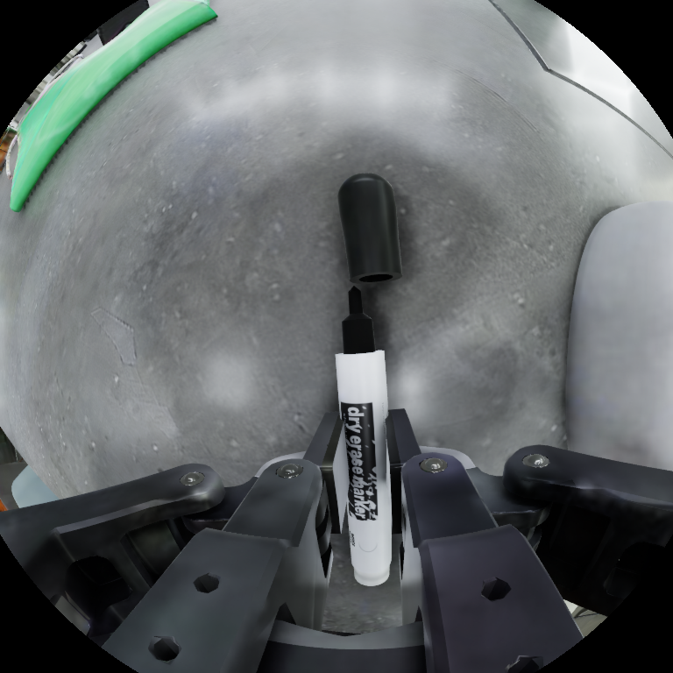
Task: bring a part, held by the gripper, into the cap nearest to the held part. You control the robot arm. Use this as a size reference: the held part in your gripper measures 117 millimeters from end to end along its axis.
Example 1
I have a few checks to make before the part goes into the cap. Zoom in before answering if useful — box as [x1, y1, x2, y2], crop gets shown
[280, 250, 430, 400]
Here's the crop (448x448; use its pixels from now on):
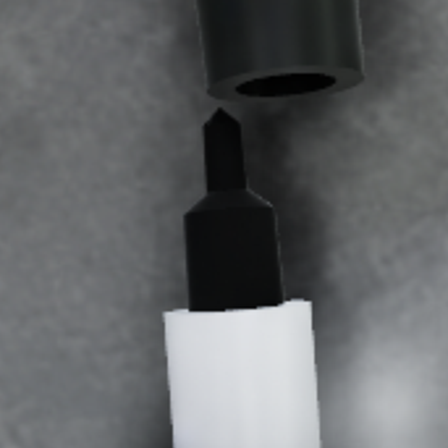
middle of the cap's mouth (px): (285, 85)
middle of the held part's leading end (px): (219, 106)
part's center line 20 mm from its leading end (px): (236, 298)
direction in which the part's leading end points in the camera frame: [-0.08, -1.00, 0.01]
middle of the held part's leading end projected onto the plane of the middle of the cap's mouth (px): (218, 94)

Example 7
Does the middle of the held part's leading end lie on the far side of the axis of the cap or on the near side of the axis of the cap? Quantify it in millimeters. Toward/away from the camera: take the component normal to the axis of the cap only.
1.2 mm to the far side

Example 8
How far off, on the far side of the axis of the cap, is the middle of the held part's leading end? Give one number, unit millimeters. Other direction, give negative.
+1.2

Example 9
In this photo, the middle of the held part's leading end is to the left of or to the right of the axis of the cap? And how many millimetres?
7.0 mm left

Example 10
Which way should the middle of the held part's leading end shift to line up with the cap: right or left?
right

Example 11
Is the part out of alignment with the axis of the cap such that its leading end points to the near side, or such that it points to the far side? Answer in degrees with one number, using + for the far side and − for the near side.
0
